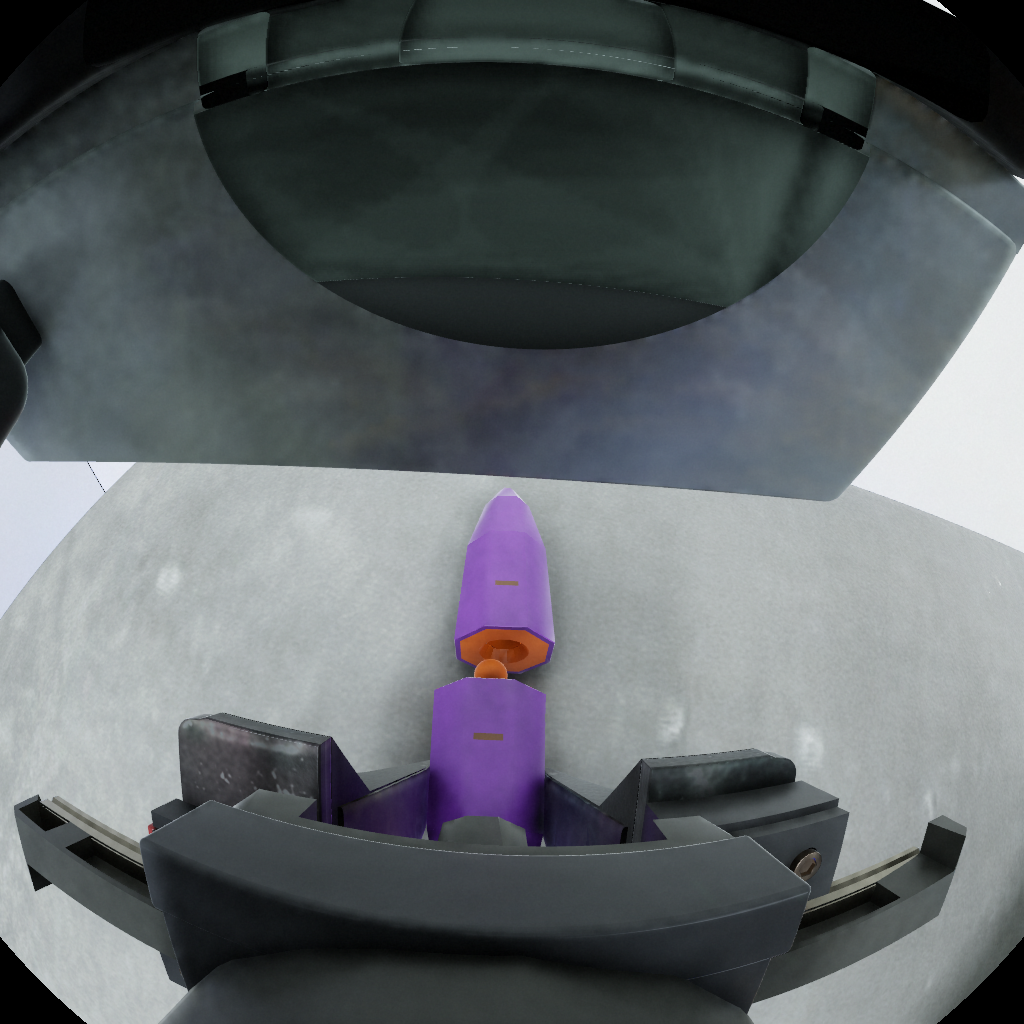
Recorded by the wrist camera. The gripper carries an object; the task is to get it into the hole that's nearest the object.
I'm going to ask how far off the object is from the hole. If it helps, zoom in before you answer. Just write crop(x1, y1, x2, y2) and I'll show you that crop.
crop(400, 590, 560, 750)
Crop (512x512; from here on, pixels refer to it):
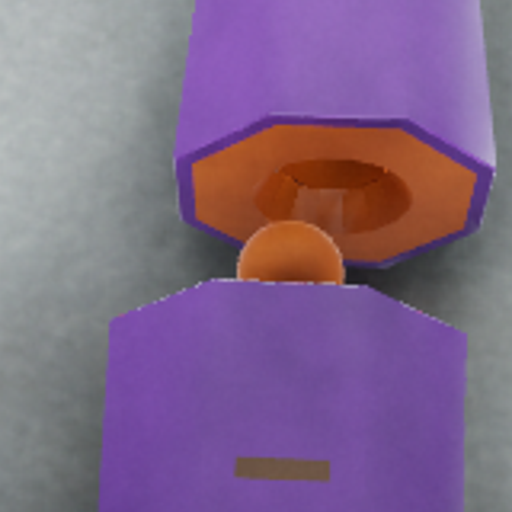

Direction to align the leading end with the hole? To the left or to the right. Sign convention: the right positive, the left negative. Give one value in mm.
4

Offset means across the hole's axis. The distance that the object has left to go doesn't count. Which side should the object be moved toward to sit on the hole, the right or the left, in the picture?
right

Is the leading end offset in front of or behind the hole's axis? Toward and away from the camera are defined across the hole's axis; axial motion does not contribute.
in front

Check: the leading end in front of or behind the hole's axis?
in front

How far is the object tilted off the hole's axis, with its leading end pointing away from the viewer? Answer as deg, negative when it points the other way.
2
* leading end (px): (292, 227)
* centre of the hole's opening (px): (332, 197)
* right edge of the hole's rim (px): (409, 199)
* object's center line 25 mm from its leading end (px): (283, 448)
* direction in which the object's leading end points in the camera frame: [0.01, -0.68, 0.74]
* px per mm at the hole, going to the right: 9.2
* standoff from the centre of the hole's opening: 5 mm
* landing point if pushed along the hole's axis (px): (293, 182)
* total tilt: 2 deg
